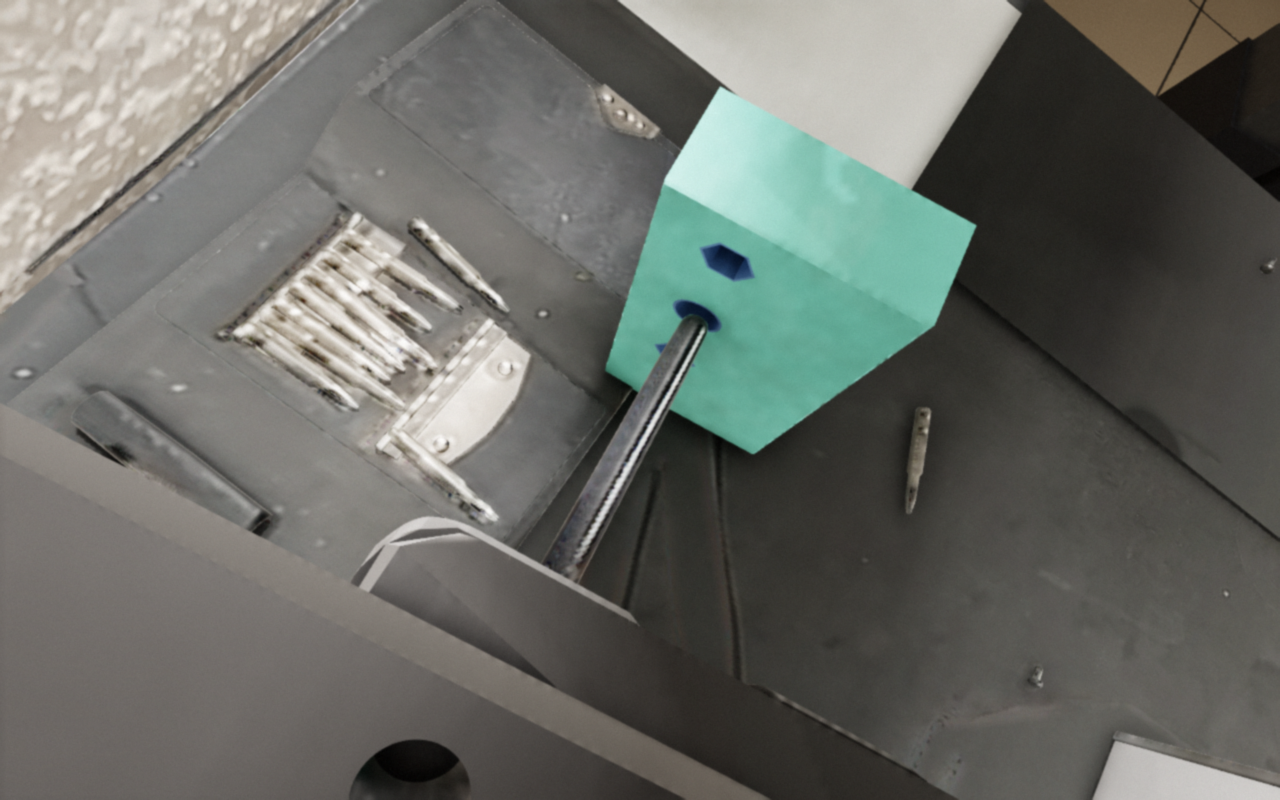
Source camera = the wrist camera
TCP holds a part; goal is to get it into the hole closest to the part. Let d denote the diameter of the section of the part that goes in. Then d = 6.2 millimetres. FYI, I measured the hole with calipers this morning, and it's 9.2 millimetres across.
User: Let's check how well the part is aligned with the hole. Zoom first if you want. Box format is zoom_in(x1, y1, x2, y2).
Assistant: zoom_in(580, 190, 840, 450)
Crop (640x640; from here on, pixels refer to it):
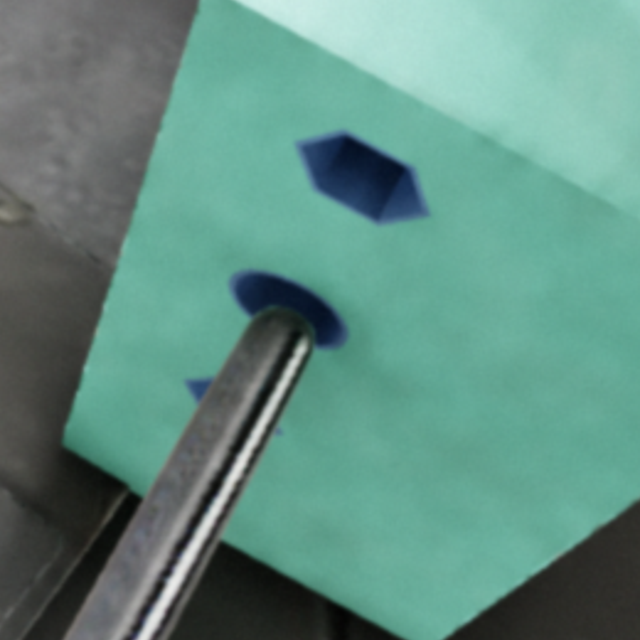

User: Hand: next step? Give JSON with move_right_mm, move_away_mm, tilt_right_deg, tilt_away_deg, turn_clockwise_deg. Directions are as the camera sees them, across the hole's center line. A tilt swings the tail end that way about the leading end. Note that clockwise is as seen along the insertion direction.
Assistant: {"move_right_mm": -0.5, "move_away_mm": 4.1, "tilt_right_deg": 0, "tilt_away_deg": -4, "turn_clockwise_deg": 0}
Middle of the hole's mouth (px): [287, 310]
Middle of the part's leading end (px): [294, 312]
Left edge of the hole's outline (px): [235, 282]
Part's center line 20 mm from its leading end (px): [170, 539]
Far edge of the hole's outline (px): [276, 332]
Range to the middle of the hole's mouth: 14.5 cm
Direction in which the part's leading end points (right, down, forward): [0.47, -0.85, 0.25]
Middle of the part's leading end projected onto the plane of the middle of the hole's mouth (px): [305, 293]
